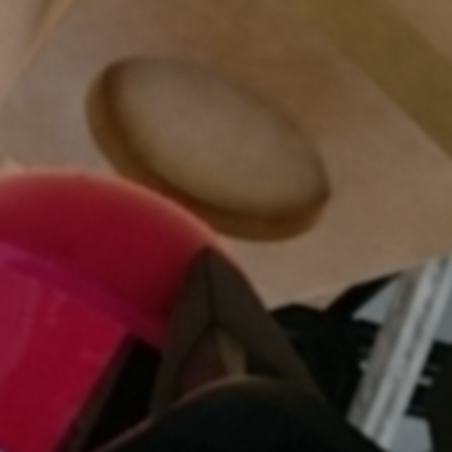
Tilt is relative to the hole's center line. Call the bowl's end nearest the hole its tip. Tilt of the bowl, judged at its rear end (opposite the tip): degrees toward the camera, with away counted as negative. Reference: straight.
9°
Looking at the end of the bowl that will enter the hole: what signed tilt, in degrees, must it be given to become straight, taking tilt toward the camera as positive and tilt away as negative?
9°
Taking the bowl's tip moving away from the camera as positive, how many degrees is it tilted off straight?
9°
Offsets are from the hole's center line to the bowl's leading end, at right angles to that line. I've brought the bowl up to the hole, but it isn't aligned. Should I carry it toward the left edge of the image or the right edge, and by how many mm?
The right edge, 1.3 mm
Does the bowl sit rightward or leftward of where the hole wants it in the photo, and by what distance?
Leftward, 1.3 mm
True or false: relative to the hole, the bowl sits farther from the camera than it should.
True
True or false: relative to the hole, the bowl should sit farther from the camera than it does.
False
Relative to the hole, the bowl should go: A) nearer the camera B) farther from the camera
A
